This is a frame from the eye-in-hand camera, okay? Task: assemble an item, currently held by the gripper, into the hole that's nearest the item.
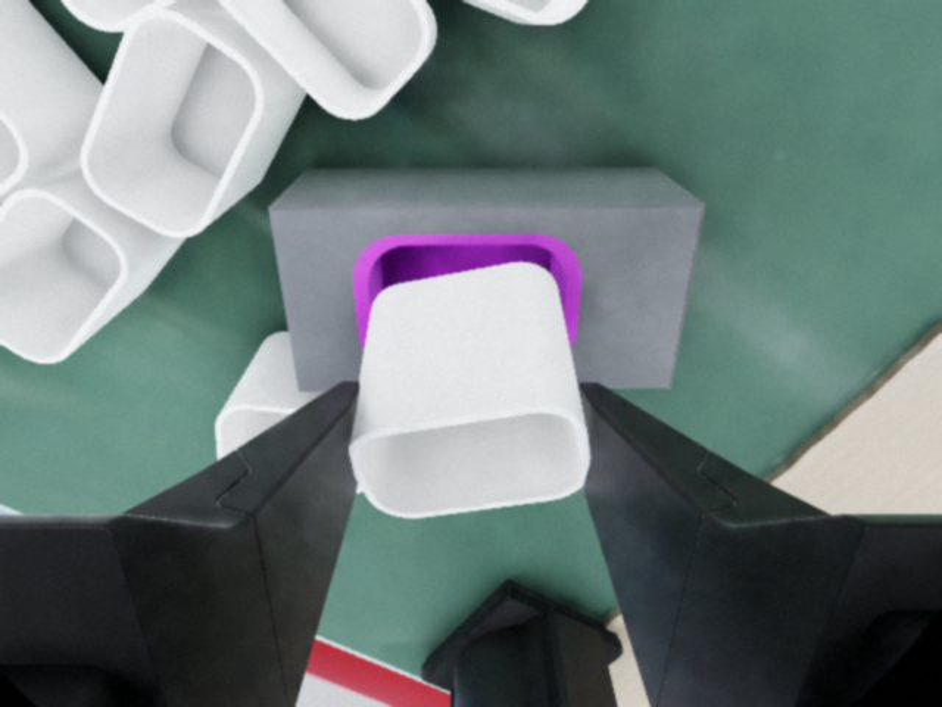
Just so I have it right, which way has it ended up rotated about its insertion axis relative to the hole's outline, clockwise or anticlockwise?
Anticlockwise
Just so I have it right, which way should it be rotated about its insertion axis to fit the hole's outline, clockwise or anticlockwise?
Clockwise
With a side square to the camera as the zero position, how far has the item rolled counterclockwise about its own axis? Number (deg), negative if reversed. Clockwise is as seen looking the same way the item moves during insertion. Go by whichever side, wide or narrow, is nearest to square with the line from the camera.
11
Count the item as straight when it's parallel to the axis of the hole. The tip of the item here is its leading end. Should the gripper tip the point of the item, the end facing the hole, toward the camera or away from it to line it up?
Away from it
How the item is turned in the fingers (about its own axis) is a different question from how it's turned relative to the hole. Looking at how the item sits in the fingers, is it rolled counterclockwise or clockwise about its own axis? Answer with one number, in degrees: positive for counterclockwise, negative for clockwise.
13
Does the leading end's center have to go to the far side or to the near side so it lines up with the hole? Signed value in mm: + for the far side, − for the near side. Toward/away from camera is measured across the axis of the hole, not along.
-0.2
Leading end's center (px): (468, 319)
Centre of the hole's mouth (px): (467, 307)
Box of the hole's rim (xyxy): [368, 244, 565, 365]
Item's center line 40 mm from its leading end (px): (470, 459)
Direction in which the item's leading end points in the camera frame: [-0.02, -0.68, 0.73]
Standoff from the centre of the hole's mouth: 5.7 mm
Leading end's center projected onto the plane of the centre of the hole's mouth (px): (467, 308)
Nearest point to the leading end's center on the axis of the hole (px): (467, 318)
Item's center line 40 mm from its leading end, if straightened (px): (471, 420)
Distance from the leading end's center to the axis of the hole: 0.2 mm
